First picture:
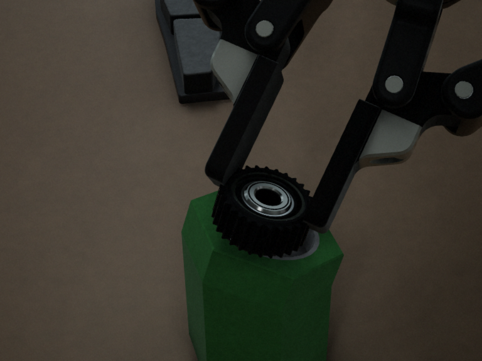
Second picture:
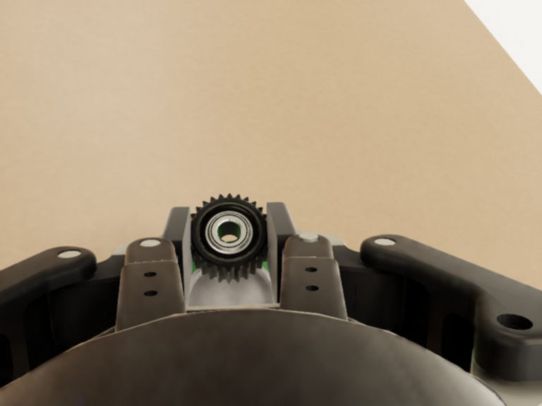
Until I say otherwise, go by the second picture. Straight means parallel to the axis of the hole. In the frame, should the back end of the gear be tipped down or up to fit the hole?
down
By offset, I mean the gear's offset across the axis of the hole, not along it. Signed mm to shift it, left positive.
-1.2 mm
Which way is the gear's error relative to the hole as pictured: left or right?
Left
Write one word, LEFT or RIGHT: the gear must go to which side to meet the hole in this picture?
RIGHT
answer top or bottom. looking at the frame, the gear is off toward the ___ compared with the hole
top
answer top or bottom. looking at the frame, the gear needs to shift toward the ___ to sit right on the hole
bottom
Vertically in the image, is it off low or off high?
High
